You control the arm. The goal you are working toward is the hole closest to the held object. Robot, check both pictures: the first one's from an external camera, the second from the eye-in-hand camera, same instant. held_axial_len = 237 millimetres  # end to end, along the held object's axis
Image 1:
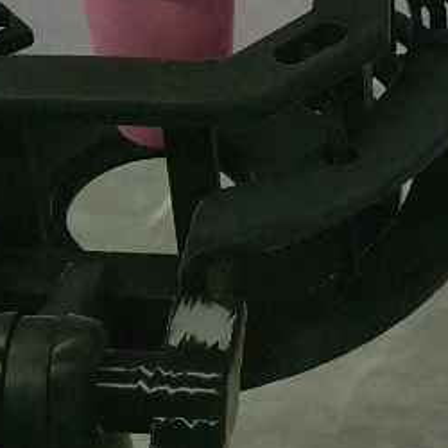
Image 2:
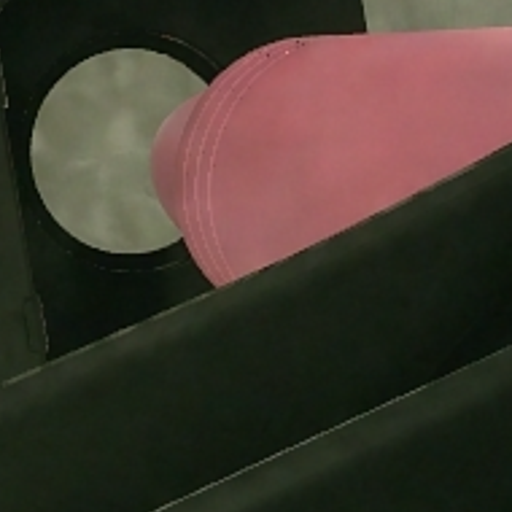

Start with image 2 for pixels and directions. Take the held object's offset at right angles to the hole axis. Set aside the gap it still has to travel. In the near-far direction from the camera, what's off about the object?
It's too far from the camera.

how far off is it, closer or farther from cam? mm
farther, 7.3 mm
